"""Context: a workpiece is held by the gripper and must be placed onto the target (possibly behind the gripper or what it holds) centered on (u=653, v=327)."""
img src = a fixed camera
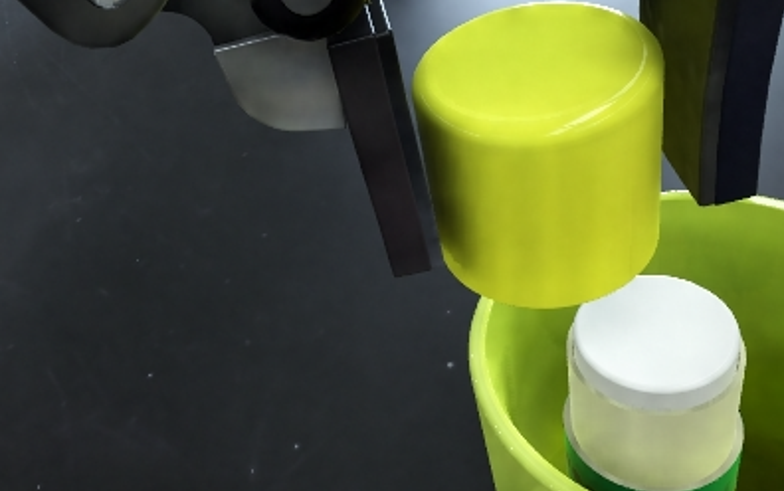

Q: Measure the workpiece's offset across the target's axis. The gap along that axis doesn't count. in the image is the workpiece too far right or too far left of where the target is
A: too far left
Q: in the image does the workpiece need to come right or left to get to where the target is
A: right
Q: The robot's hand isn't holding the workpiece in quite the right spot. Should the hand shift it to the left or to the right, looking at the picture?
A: It should shift it to the right.
